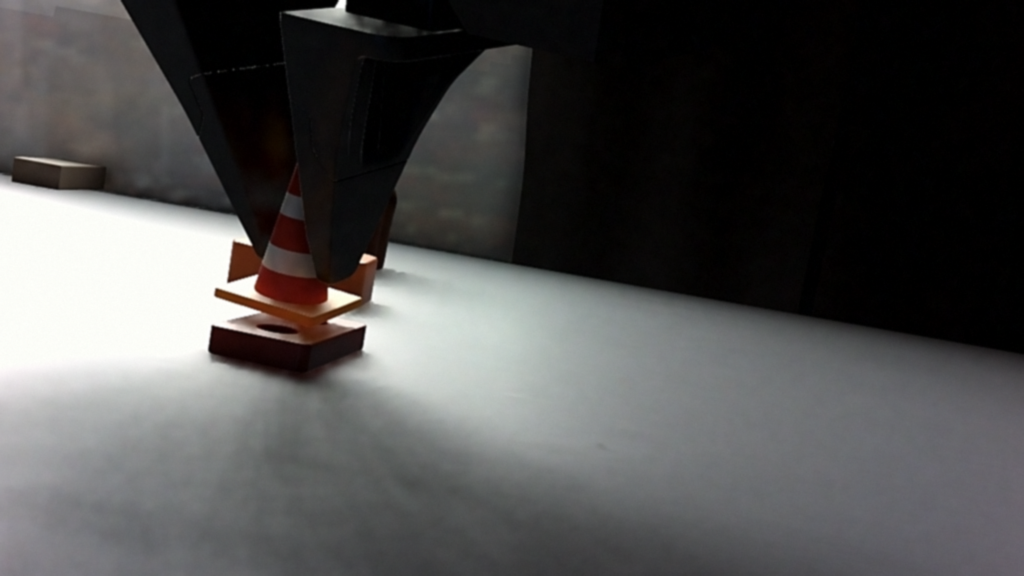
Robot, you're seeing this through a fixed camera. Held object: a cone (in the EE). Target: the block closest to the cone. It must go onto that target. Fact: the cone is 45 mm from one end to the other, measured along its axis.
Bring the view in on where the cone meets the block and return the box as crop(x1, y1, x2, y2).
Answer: crop(110, 150, 440, 480)
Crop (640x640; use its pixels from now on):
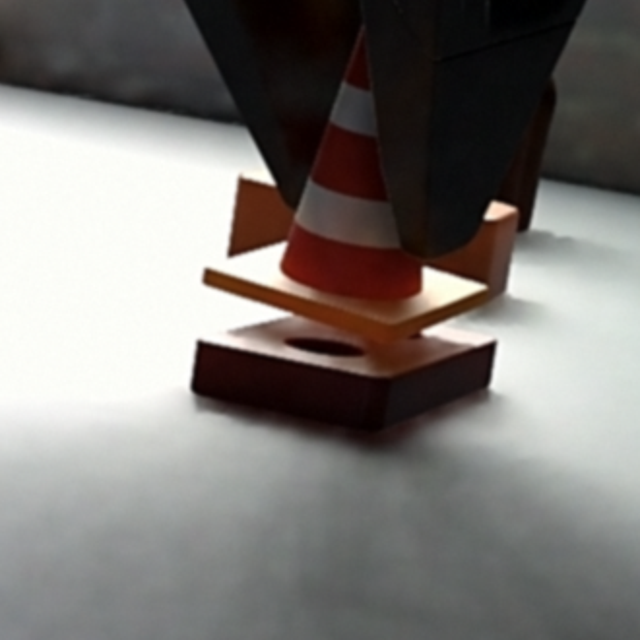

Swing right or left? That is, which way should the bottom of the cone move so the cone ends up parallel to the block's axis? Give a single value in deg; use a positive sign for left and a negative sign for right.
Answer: -1

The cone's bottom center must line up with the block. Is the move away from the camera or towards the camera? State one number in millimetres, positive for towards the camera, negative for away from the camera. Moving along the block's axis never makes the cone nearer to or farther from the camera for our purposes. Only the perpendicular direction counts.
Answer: 5.2

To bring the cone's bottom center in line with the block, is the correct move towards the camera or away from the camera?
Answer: towards

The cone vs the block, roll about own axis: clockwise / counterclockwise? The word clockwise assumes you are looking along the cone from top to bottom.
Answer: clockwise

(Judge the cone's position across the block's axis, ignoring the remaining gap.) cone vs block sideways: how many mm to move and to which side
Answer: 2.0 mm, right

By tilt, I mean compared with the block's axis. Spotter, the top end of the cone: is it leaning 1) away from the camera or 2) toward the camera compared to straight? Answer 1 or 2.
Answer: 2

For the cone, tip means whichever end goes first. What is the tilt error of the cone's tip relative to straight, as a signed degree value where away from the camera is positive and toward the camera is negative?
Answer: +8°

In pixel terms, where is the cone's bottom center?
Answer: (348,295)

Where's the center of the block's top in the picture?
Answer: (357,337)

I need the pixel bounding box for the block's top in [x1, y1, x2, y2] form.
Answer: [190, 302, 501, 379]

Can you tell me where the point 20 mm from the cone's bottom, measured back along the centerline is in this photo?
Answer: (373,150)

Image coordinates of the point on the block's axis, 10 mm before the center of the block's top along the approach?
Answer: (368,263)

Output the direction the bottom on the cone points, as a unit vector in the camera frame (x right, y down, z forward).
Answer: [-0.21, 0.95, 0.24]

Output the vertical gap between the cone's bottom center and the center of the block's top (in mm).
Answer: 4.6 mm

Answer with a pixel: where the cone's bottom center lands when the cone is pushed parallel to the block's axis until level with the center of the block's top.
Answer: (343,328)

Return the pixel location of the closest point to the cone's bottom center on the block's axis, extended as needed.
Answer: (362,303)

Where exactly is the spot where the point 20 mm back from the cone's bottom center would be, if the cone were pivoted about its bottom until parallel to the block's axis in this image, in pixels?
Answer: (370,147)

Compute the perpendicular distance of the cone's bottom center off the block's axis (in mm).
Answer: 5.6 mm
